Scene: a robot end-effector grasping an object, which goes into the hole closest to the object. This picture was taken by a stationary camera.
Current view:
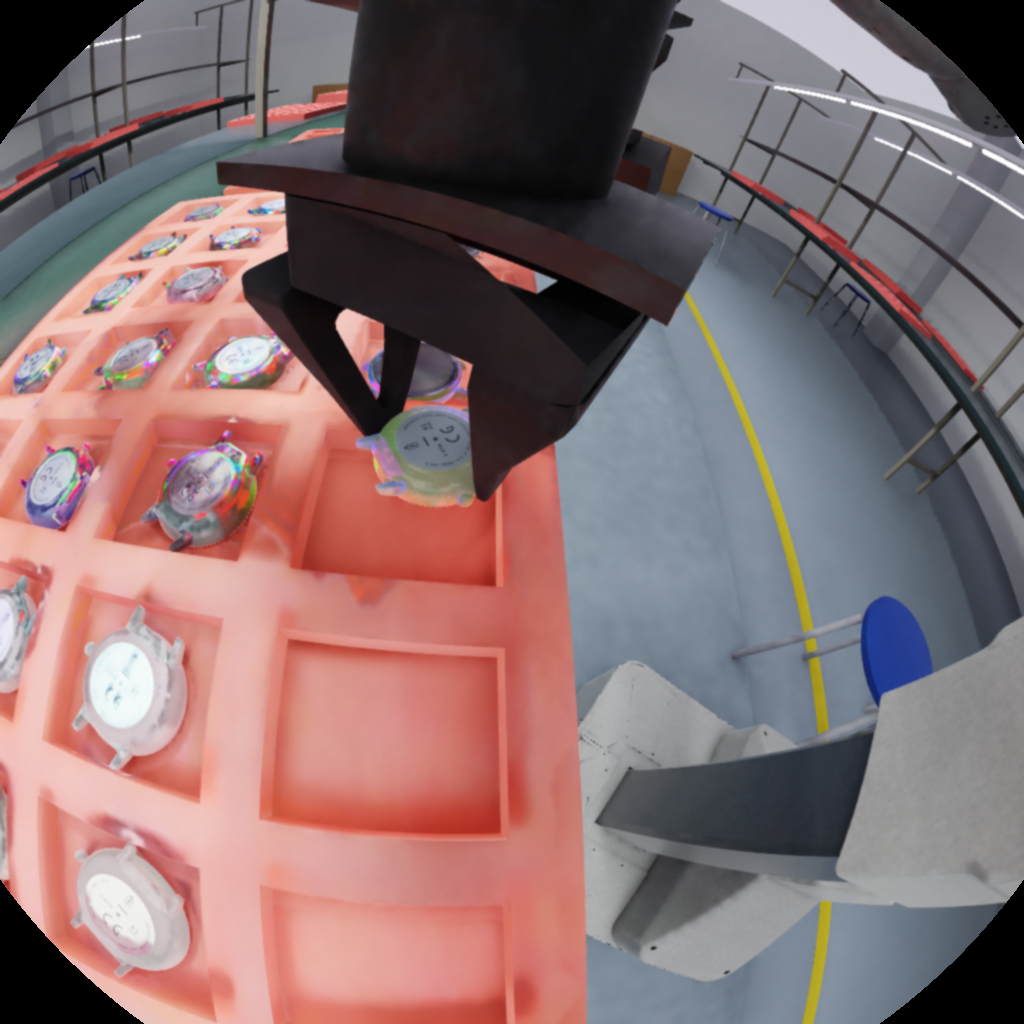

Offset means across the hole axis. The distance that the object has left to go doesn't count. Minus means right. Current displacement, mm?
-9.7 mm

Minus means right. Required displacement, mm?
9.7 mm

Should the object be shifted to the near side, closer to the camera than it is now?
Yes
